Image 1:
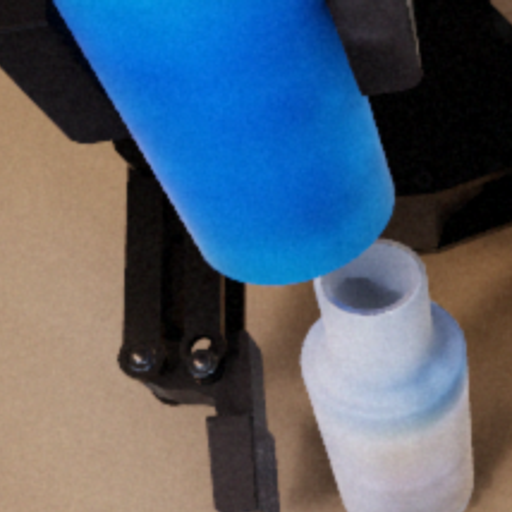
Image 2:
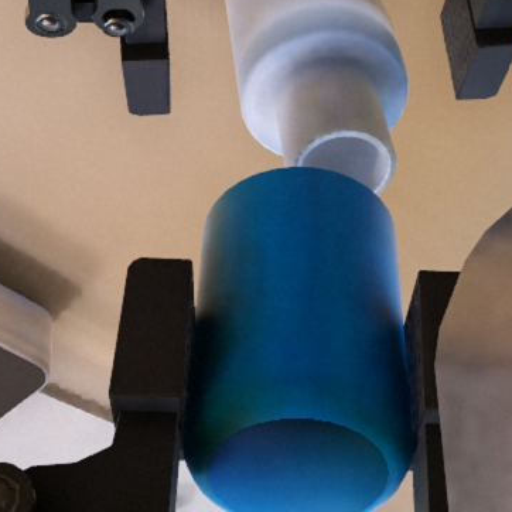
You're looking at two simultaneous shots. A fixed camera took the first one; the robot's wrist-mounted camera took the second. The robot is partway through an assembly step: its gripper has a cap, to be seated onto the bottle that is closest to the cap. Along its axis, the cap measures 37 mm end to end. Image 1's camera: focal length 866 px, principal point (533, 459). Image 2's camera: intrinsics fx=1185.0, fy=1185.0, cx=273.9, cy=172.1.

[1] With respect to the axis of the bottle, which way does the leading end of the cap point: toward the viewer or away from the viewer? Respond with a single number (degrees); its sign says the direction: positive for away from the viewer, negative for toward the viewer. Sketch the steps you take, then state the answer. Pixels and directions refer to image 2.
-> If it were straight, the cap would be seen about 45° from end-on
It's seen about 44° from end-on
Its tail end leans 45 - 44 = 1° toward the viewer, so its leading end points away from the viewer
Final answer: 1

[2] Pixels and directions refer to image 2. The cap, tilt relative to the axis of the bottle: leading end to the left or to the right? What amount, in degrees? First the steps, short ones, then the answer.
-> Leading end at (299, 240)
30 mm back along its center line: (298, 420)
If it were straight, that would be at (331, 421)
The difference has a component of 32.4 px to the left
At about 8.67 px/mm, that's 32.4 / 8.67 = 3.7 mm
Its tail end leans asin(3.7 / 30) = 7° that way, so its leading end points to the right
Final answer: 7° right
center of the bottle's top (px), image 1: (370, 278)
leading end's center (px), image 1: (295, 209)
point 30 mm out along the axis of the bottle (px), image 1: (337, 92)
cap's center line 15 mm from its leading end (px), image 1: (251, 109)
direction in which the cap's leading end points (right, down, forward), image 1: [0.10, 0.52, 0.85]
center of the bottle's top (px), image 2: (341, 168)
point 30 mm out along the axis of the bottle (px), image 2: (378, 325)
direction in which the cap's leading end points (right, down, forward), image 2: [0.02, -0.65, 0.76]
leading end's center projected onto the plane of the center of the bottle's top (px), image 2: (287, 173)
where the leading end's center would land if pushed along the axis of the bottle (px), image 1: (314, 284)

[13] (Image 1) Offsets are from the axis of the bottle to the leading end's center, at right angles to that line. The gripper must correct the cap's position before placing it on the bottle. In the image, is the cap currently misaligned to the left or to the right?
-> To the left

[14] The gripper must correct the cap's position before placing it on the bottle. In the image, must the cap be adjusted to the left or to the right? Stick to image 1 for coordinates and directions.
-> To the right

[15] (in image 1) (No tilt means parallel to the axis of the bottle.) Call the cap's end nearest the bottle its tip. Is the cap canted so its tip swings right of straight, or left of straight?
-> Right

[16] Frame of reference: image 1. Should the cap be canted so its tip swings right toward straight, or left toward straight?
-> Left
